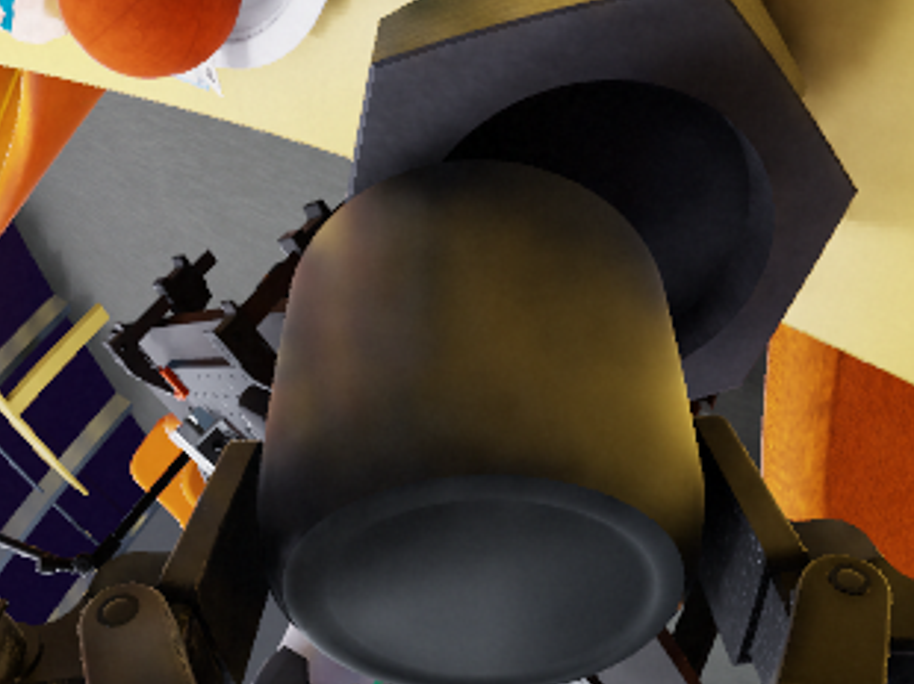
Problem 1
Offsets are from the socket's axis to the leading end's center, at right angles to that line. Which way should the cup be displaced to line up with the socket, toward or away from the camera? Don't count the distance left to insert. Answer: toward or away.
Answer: toward
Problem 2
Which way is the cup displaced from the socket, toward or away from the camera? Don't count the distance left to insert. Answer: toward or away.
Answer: away
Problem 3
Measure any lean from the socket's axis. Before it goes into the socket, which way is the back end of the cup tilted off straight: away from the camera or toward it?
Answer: The back end is tilted 7° toward the camera.
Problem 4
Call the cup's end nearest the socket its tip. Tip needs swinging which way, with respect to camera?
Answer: Toward the camera.
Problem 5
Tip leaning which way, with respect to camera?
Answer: Away from the camera.
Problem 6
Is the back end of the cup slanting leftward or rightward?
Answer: It slants leftward.
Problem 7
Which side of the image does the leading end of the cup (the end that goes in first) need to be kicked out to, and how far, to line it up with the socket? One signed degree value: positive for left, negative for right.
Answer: 2°
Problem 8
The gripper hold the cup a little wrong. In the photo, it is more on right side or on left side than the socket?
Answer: Left side
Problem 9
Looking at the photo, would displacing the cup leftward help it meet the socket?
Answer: No
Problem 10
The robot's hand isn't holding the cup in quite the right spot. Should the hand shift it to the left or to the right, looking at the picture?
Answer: It should shift it to the right.
